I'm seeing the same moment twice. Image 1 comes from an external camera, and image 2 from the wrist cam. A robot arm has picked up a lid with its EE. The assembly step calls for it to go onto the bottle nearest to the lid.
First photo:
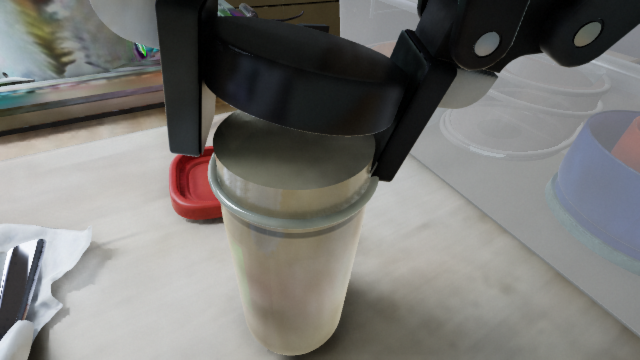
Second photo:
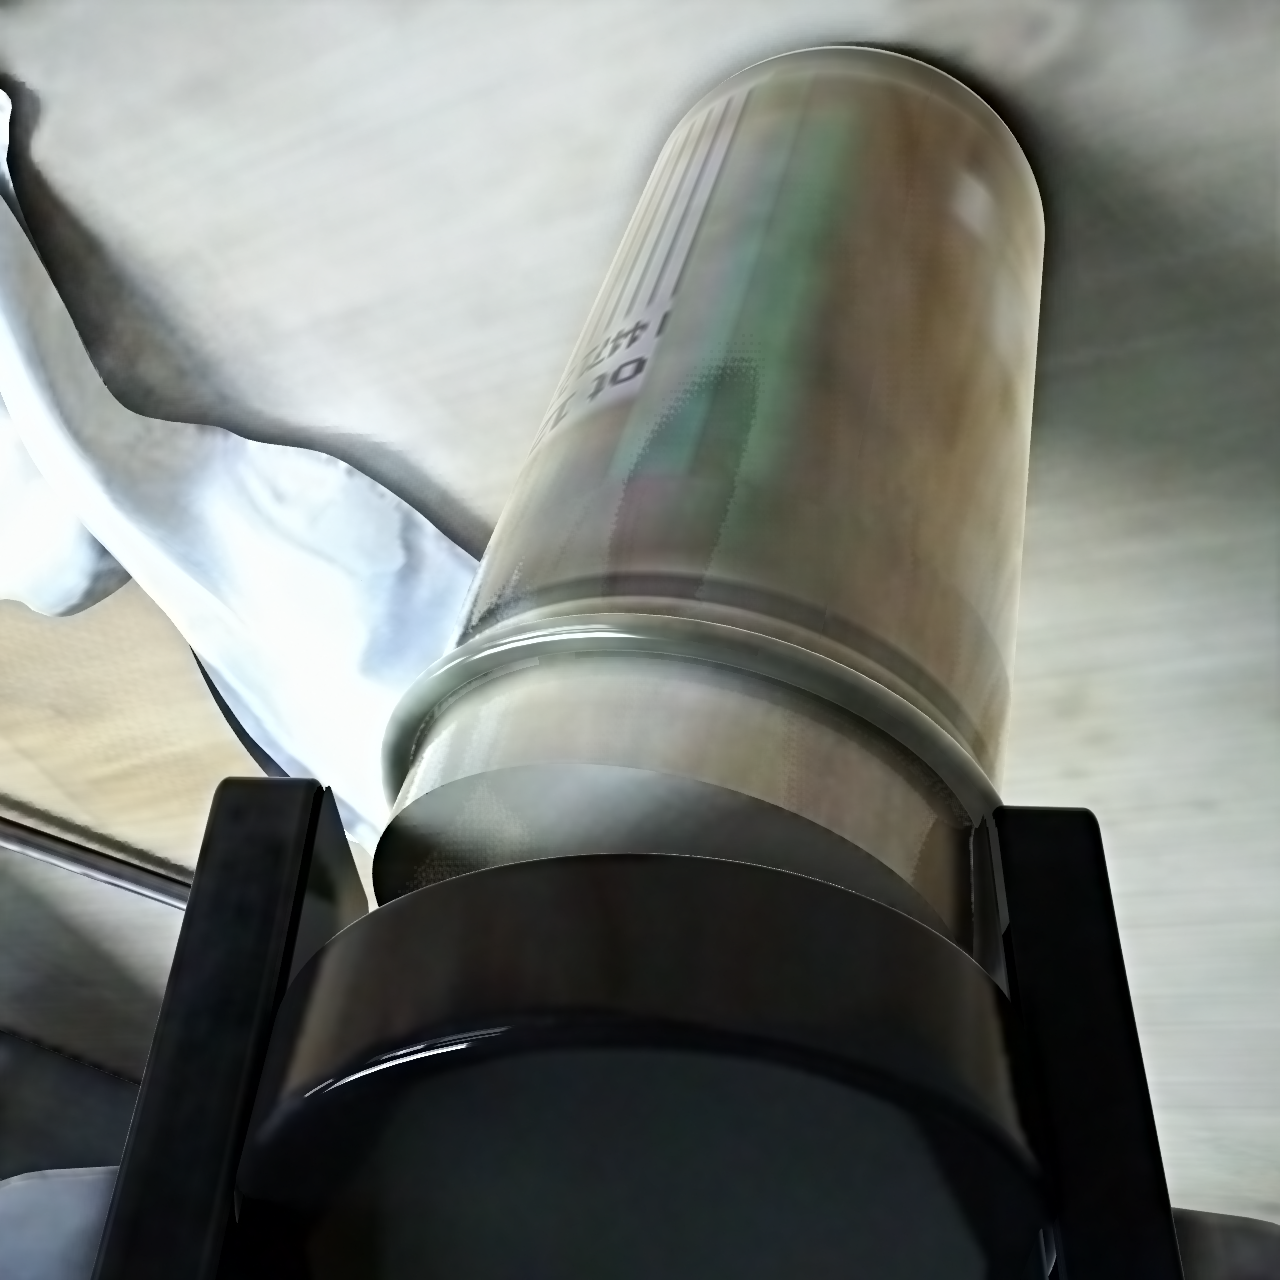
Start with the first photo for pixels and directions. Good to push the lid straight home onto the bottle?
Not yet. Tilt the lid's tail end 10 deg left and 7 deg to the near side, pivoting on its leading end. Move the lid 2 mm left and 3 mm to the near side. Then guide it straight on.

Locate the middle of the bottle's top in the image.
[295, 135]

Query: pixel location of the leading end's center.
[303, 90]

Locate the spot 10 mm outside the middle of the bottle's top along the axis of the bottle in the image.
[296, 102]

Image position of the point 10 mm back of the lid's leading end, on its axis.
[311, 50]

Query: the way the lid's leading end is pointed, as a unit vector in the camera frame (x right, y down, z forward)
[-0.24, 0.80, 0.55]

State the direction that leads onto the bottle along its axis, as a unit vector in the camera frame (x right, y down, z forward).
[-0.06, 0.75, 0.66]

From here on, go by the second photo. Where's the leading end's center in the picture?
[649, 1091]

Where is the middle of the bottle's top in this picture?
[660, 955]

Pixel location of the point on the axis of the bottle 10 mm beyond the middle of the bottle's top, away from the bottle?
[629, 1080]

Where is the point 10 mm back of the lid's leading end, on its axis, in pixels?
[643, 1238]

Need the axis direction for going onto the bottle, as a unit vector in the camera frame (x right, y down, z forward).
[0.23, -0.72, 0.66]

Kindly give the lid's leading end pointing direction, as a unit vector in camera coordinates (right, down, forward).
[0.04, -0.67, 0.74]

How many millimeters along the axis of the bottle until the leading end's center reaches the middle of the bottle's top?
12 mm

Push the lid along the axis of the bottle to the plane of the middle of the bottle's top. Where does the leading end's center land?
[686, 936]

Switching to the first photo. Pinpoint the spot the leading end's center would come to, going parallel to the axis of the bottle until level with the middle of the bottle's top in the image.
[301, 128]

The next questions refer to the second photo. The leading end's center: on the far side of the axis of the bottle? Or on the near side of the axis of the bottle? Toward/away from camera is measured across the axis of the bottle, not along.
Near side

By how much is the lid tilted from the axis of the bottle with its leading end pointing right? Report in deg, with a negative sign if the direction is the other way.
-10

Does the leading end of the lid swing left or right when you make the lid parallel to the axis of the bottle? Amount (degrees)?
Right, 10 deg
